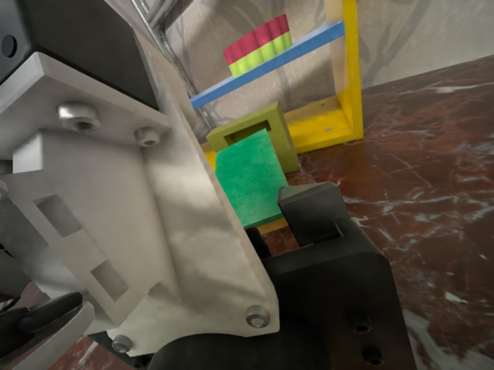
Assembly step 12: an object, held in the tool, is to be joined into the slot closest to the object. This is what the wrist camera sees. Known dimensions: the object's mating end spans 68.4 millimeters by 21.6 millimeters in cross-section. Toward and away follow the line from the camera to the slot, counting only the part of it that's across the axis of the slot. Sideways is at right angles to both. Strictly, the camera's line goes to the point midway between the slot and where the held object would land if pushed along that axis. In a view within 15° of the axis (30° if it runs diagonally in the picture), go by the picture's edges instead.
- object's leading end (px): [243, 147]
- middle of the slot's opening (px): [247, 135]
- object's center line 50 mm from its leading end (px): [248, 173]
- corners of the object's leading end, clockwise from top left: [215, 152], [265, 127], [271, 141], [224, 164]
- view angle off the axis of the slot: 29°
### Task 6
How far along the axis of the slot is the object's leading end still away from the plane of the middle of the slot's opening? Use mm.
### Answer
Can't tell exactly at this size: probably 22 to 48 mm. A closer look would help.
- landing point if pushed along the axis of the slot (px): [249, 135]
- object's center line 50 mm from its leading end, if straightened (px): [232, 170]
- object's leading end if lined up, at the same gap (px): [241, 147]
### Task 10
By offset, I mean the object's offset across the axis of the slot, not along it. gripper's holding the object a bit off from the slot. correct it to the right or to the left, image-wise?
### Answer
to the left
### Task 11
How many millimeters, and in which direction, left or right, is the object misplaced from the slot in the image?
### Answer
2 mm, right
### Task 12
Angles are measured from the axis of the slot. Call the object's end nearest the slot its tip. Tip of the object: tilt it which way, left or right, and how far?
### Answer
19° to the right
